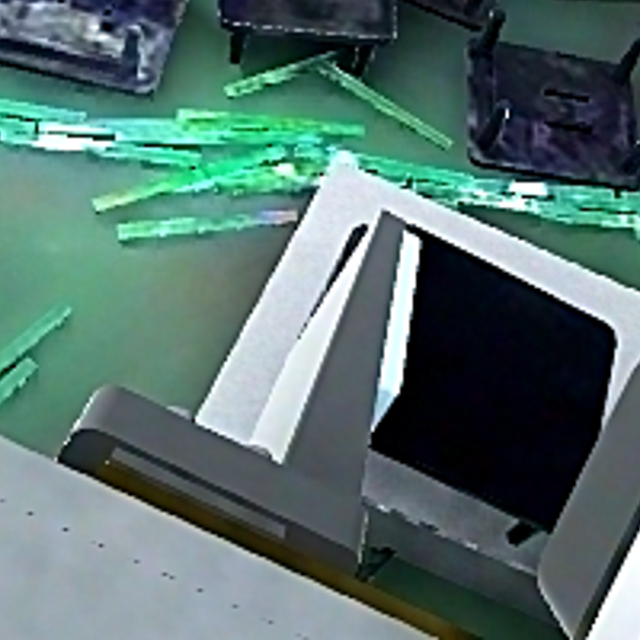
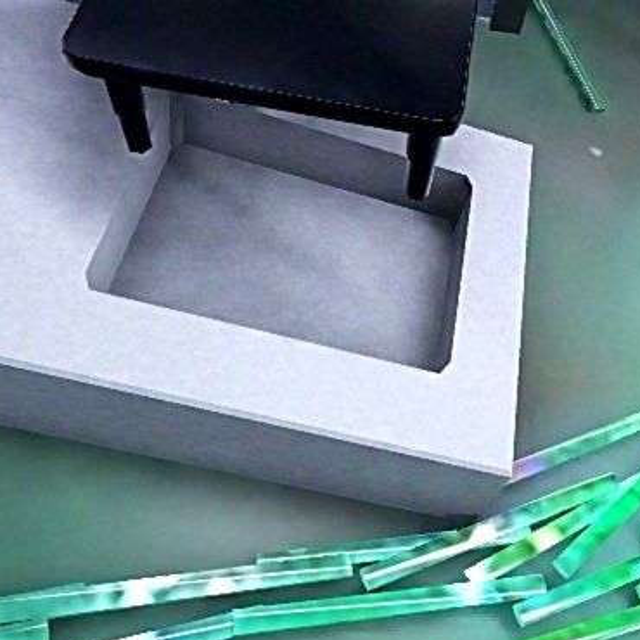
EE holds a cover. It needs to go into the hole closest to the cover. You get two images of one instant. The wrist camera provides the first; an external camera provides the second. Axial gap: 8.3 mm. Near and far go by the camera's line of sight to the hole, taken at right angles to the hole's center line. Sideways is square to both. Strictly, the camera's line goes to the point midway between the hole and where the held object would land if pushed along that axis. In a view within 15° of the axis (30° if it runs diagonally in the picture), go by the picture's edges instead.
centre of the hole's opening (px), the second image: (303, 223)
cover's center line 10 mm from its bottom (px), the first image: (465, 388)
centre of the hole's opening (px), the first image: (433, 347)
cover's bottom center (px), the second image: (300, 94)
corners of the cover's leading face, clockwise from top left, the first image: (368, 289), (559, 385), (521, 549), (303, 445)
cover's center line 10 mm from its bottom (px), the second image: (299, 32)
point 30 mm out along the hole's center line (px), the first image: (479, 265)
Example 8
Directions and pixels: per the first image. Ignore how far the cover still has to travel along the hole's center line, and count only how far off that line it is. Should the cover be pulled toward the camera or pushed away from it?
pushed
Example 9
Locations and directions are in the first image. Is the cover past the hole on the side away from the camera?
No
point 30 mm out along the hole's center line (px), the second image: (338, 36)
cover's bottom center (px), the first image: (441, 413)
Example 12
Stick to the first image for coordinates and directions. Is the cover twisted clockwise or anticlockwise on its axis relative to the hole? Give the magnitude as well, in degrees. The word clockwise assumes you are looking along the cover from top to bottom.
anticlockwise, 1 degree
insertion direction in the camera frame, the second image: [-0.28, 0.51, 0.81]
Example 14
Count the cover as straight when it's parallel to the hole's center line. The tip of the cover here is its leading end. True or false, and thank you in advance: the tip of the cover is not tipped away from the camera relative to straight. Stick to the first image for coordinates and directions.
True
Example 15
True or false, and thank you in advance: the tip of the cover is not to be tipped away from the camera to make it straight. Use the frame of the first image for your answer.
False
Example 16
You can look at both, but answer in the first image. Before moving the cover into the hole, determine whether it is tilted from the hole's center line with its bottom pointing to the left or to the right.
left
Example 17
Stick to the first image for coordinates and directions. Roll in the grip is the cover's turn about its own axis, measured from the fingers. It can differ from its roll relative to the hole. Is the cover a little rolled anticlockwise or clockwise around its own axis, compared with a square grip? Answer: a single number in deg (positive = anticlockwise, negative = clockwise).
-1
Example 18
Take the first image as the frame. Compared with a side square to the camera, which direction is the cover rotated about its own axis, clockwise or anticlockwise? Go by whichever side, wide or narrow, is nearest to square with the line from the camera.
anticlockwise
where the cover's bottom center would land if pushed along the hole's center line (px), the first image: (428, 432)
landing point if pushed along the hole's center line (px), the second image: (294, 138)
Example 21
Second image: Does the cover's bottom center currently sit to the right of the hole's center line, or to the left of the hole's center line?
left
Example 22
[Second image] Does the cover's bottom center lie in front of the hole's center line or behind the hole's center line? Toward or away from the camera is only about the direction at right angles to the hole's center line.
behind
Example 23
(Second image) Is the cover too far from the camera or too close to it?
Too far from the camera, by 16.1 mm.
